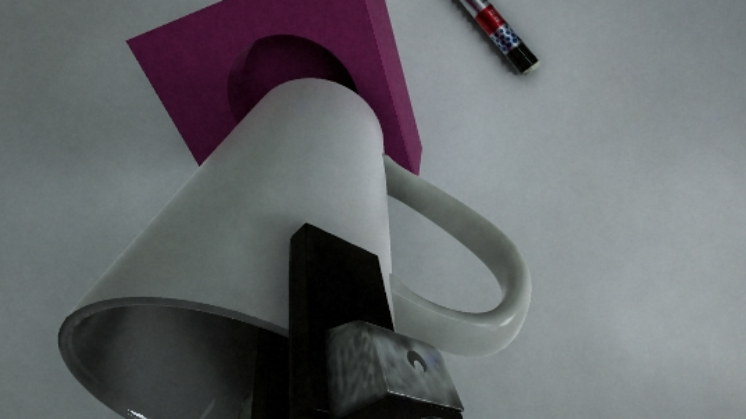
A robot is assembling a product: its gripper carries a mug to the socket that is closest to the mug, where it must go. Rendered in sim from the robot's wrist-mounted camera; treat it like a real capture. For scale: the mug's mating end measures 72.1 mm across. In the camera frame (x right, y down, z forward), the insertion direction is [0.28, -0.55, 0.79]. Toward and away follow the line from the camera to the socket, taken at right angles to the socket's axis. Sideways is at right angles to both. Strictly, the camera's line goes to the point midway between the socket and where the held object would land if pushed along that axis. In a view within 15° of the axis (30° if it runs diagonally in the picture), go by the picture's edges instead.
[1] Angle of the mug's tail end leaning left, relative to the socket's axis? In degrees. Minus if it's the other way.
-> -6

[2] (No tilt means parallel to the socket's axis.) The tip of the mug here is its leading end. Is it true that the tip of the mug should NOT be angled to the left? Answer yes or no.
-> yes

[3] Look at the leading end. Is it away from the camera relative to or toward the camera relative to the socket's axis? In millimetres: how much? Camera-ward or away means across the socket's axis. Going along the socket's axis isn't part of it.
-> away, 5 mm

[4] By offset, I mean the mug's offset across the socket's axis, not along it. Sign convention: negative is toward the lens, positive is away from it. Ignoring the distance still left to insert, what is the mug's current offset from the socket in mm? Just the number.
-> 5

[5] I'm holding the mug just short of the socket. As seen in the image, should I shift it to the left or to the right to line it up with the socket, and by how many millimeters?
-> To the left, 21 mm

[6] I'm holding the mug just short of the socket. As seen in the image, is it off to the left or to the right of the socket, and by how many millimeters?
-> To the right, 21 mm

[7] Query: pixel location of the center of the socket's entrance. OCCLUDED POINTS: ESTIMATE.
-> [291, 106]

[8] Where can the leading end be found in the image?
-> [315, 141]

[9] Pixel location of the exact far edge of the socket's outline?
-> [262, 151]

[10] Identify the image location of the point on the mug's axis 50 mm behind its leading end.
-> [293, 203]

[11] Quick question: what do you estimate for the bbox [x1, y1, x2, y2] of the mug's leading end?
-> [250, 77, 383, 193]

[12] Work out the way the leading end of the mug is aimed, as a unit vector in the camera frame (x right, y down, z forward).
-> [0.17, -0.57, 0.80]

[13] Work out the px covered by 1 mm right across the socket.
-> 1.9

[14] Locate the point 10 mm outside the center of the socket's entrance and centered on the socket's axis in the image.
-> [284, 114]

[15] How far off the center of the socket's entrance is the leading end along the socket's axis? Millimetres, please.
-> 7 mm

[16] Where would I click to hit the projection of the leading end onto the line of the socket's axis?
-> [287, 112]

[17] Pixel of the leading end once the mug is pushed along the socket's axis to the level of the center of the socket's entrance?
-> [319, 135]
